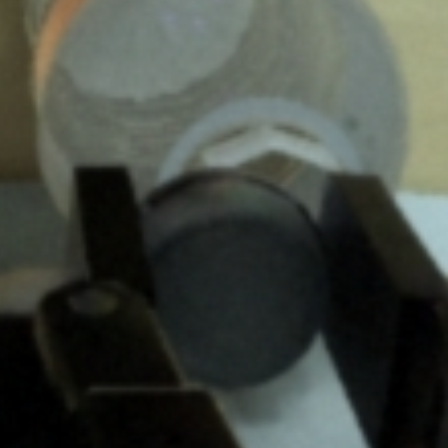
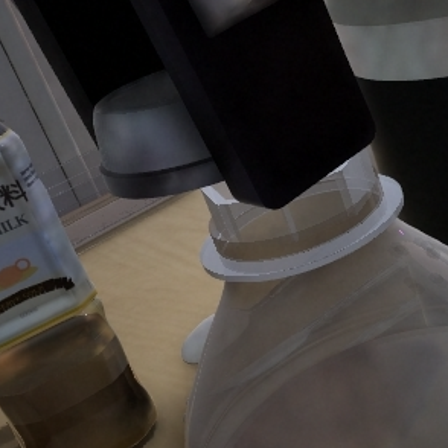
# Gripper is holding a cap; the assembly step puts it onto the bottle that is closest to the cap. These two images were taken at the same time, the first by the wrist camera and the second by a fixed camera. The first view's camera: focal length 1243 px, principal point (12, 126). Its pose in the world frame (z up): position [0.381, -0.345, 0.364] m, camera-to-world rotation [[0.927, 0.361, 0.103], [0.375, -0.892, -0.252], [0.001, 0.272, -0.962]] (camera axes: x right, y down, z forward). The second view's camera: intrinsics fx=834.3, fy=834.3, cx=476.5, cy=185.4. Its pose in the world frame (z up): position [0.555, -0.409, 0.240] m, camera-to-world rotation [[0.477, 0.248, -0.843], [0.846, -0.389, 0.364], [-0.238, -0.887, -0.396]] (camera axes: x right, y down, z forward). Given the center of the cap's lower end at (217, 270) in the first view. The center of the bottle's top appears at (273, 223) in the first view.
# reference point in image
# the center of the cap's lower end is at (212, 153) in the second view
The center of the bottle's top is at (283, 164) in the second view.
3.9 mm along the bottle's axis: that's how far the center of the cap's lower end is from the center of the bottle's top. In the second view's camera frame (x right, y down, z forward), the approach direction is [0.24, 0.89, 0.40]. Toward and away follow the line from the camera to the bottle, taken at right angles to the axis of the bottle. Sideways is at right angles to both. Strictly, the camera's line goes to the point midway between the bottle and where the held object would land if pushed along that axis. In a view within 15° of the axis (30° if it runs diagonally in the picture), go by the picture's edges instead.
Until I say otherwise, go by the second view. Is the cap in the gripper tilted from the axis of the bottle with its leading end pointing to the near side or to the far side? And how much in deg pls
0 deg

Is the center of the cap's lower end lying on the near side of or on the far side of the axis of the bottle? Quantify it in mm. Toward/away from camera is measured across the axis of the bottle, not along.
Far side, 4.3 mm

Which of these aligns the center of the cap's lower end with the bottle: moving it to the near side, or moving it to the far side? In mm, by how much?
Near side, 4.3 mm

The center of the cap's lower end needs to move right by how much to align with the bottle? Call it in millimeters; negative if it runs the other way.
8.9

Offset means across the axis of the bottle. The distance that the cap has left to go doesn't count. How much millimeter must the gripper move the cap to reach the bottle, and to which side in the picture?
8.9 mm to the right
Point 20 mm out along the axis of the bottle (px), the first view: (305, 279)
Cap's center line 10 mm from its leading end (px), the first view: (230, 299)
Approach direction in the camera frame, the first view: [0.00, -0.27, 0.96]
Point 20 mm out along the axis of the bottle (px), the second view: (235, 34)
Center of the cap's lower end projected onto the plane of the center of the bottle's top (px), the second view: (221, 177)
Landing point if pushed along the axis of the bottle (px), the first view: (212, 260)
